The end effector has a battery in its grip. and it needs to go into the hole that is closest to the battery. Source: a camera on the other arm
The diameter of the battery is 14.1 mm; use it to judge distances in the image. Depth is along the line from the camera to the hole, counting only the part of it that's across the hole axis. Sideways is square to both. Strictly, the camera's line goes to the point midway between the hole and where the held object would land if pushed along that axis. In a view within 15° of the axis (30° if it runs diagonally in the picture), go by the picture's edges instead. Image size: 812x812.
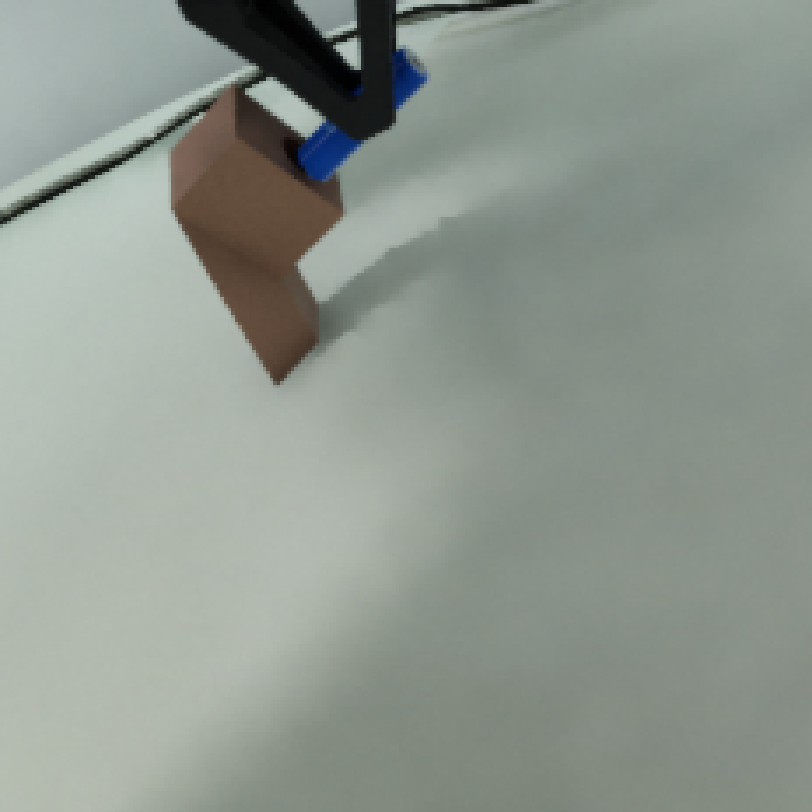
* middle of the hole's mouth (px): (297, 155)
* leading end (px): (310, 166)
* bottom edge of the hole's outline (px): (312, 172)
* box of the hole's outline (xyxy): [281, 137, 313, 173]
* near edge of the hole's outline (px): (291, 161)
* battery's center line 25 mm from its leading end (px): (362, 114)
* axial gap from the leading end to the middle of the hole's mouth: 1.6 mm
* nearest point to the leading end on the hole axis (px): (300, 152)
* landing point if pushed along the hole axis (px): (306, 169)
